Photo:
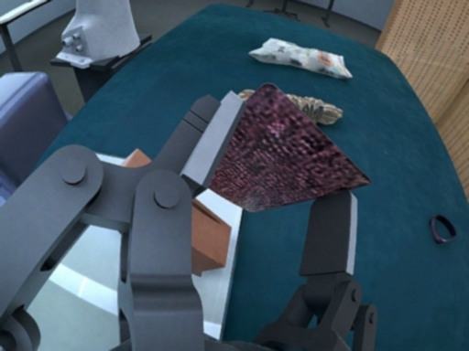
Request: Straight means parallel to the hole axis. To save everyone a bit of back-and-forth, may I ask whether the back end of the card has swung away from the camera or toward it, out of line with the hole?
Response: Toward
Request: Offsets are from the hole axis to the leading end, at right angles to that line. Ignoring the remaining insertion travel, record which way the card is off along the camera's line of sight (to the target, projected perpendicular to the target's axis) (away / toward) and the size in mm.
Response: Away, 2 mm
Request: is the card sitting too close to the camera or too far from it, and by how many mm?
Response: too far from the camera, 2 mm
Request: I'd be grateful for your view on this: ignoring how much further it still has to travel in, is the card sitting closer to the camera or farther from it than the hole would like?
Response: farther
